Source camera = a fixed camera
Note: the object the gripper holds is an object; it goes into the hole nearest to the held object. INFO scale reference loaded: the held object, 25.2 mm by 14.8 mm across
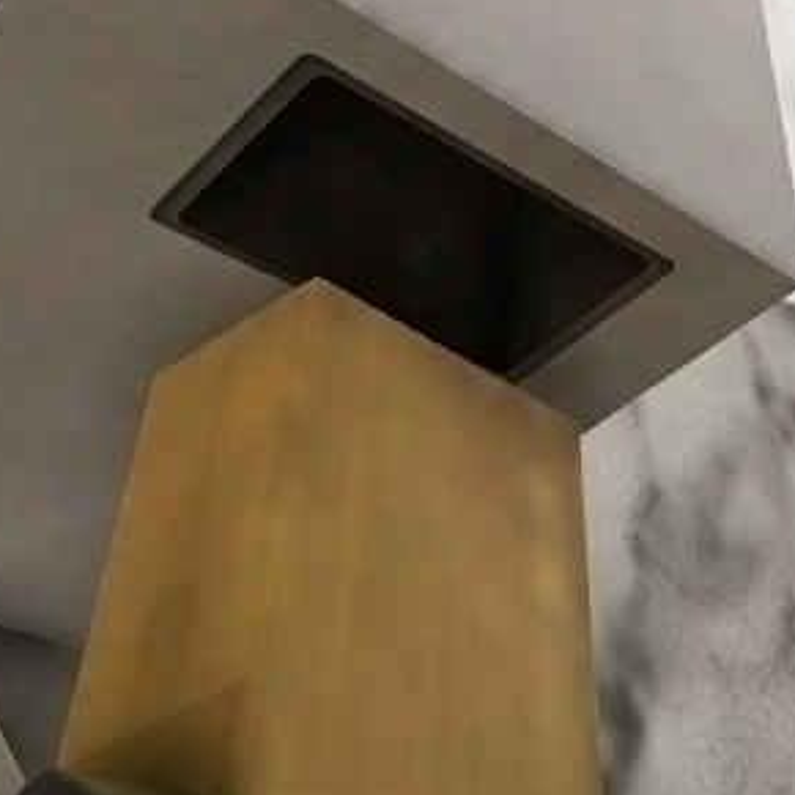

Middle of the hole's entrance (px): (423, 242)
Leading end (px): (381, 398)
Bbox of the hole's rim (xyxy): [173, 71, 655, 375]
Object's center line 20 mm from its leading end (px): (355, 726)
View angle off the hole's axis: 50°
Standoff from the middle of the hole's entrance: 7.3 mm
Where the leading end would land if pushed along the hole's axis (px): (397, 311)
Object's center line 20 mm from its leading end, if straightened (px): (324, 722)
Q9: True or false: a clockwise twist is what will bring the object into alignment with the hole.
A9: False
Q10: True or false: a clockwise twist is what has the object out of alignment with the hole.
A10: True
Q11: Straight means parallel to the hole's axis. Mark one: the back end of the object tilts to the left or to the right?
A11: right
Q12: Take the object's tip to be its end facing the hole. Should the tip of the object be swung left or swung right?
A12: It should be swung right.
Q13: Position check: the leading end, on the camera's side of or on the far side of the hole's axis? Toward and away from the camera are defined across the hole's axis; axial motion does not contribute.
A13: Far side
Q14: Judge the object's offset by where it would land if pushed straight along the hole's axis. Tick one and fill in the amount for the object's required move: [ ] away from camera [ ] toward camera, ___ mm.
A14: Toward camera, 7.8 mm
